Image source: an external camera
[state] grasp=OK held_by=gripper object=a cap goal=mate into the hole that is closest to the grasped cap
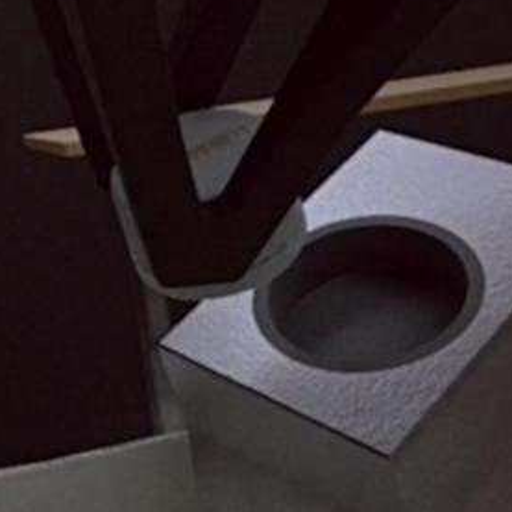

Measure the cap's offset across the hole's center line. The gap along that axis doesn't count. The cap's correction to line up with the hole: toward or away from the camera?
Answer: Away
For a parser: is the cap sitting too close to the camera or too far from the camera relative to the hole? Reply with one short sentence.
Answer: It is too close to the camera.
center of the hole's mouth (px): (364, 288)
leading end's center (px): (220, 241)
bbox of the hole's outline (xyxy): [267, 224, 468, 361]
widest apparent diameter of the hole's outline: 203 px
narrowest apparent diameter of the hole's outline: 134 px
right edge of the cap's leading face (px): (306, 218)
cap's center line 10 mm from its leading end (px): (205, 197)
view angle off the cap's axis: 53 degrees
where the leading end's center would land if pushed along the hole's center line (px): (249, 331)
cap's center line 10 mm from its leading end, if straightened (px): (206, 198)
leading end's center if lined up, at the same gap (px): (341, 196)
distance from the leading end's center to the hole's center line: 23 mm
